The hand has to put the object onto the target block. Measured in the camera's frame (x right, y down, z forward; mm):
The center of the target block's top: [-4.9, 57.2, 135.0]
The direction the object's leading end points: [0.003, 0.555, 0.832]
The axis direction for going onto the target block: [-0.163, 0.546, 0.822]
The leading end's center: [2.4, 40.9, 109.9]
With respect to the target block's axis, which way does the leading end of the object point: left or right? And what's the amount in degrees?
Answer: right, 9.6°

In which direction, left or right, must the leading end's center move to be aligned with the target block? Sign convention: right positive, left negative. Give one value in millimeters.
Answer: -2.3

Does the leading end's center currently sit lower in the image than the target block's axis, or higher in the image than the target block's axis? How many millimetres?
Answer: lower, 0.3 mm
